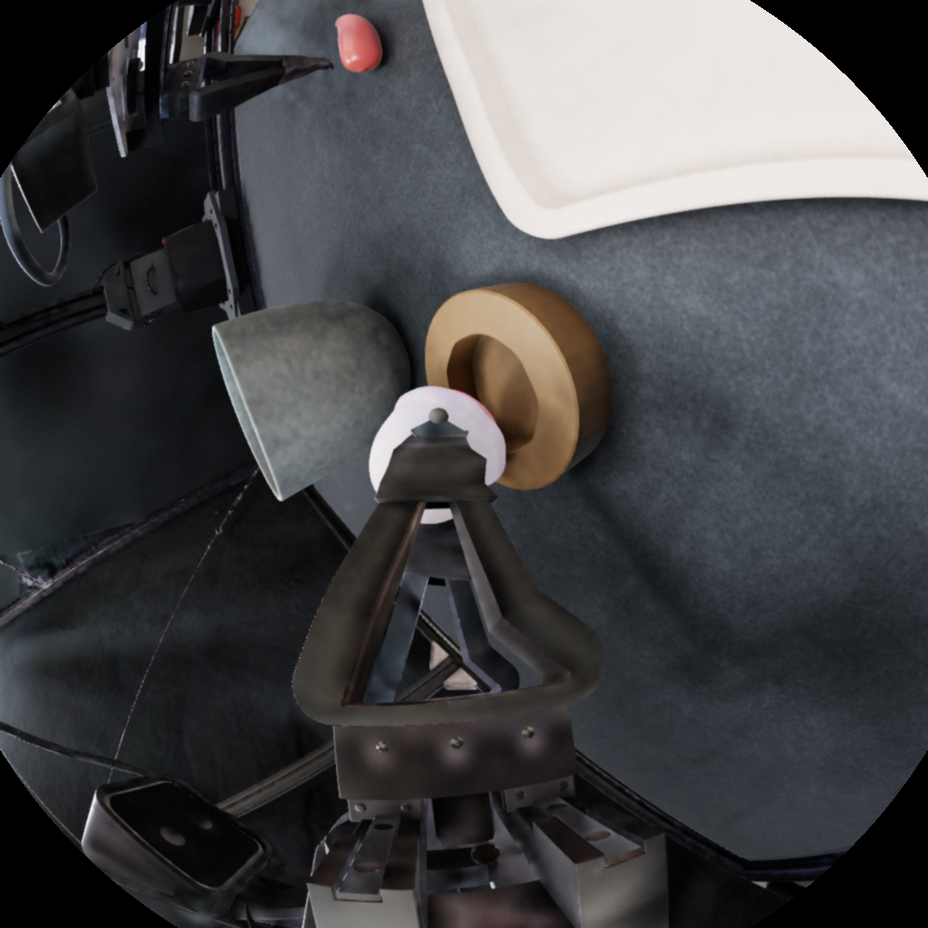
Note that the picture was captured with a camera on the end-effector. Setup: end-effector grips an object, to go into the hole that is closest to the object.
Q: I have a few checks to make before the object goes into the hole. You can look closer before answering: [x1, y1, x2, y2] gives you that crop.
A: [340, 310, 600, 570]
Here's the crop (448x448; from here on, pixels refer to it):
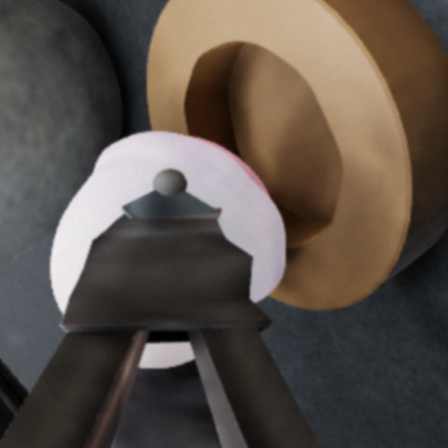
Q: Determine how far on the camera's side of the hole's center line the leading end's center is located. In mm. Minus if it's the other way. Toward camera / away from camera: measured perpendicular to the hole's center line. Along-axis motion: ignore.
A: -12
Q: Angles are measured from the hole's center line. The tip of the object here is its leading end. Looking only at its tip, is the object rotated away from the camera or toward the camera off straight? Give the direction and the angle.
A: Away from the camera, 7.0°
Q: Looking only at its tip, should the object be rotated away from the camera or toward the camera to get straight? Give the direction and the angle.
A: Toward the camera, 7.0°
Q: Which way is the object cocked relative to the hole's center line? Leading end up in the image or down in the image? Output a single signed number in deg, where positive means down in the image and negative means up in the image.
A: -21.7
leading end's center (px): [209, 191]
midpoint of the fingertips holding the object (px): [163, 275]
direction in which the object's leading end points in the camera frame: [0.47, -0.71, 0.53]
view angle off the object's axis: 53.2°
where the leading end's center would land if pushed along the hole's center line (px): [235, 179]
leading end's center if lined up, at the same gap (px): [228, 161]
